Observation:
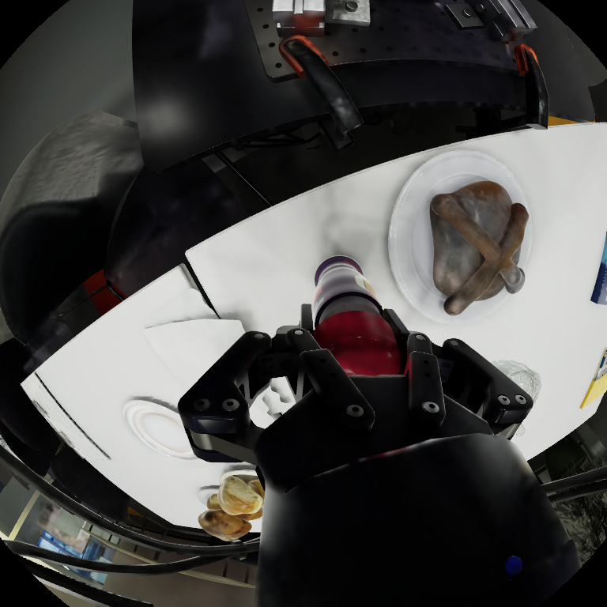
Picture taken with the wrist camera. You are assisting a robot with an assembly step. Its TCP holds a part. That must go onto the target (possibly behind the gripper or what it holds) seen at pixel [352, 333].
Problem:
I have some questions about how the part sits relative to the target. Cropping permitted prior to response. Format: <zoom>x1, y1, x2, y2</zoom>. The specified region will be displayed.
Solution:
<zoom>270, 290, 390, 410</zoom>
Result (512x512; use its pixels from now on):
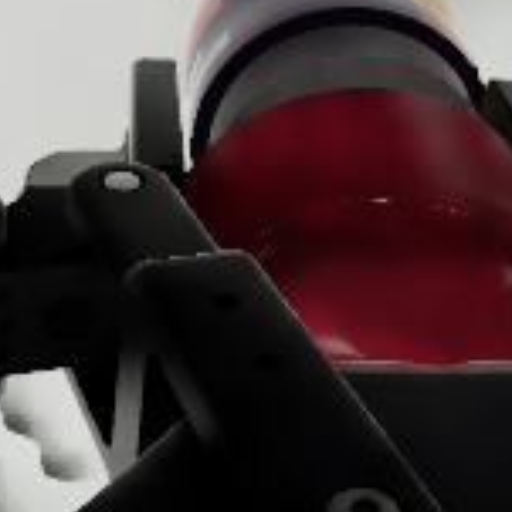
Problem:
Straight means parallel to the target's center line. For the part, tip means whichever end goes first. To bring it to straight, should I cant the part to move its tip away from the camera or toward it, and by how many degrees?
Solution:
Tip away from the camera, 8°
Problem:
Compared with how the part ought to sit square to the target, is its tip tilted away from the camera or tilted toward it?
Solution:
Toward it
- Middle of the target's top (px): [352, 186]
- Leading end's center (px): [348, 240]
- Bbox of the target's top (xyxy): [211, 57, 490, 300]
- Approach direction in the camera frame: [0.04, -0.40, 0.91]
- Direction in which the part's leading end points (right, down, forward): [0.02, -0.53, 0.85]
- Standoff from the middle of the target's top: 14.0 mm
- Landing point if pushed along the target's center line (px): [337, 188]
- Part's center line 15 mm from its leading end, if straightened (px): [362, 305]
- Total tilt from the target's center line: 8°
